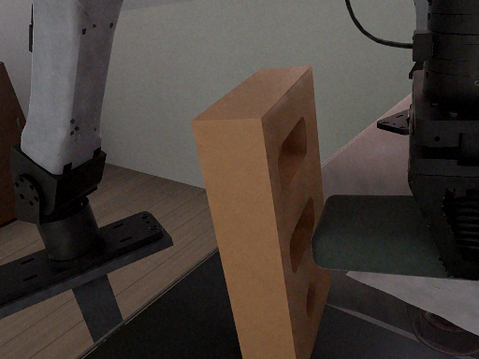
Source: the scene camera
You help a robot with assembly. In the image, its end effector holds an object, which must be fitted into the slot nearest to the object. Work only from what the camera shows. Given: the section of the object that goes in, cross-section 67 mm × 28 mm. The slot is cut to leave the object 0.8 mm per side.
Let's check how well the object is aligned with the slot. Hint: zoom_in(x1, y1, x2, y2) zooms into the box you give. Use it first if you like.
zoom_in(199, 30, 479, 310)
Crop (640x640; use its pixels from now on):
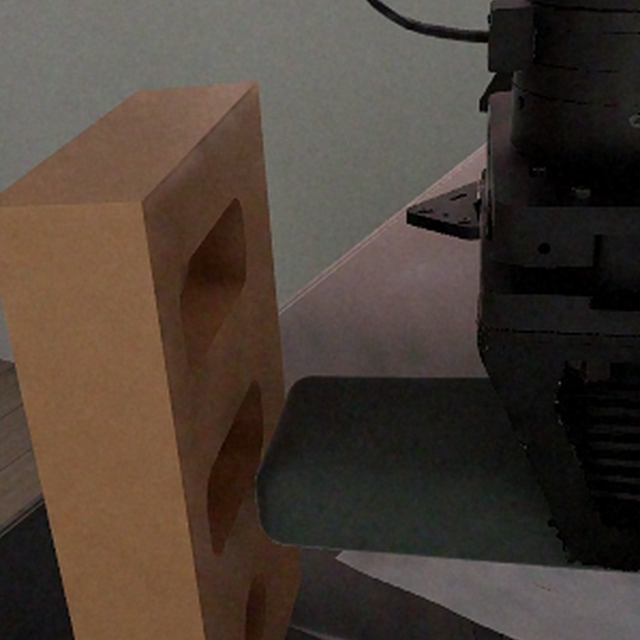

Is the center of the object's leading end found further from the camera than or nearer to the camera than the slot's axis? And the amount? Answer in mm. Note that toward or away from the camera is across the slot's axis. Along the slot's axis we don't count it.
Can't tell exactly from this view: probably between 3 mm further and 15 mm further. I'd look again from closer, or from another side.

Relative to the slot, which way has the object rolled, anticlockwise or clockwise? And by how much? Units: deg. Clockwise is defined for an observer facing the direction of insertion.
Clockwise, 1°

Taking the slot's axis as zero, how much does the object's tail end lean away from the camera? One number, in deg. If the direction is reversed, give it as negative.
0

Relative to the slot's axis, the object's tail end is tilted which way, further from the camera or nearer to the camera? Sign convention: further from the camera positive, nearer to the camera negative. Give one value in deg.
0
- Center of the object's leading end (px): (273, 453)
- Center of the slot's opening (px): (238, 461)
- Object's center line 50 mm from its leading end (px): (443, 461)
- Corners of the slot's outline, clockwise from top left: (258, 368), (265, 442), (214, 569), (203, 484)
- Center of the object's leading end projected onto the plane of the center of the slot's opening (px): (242, 451)
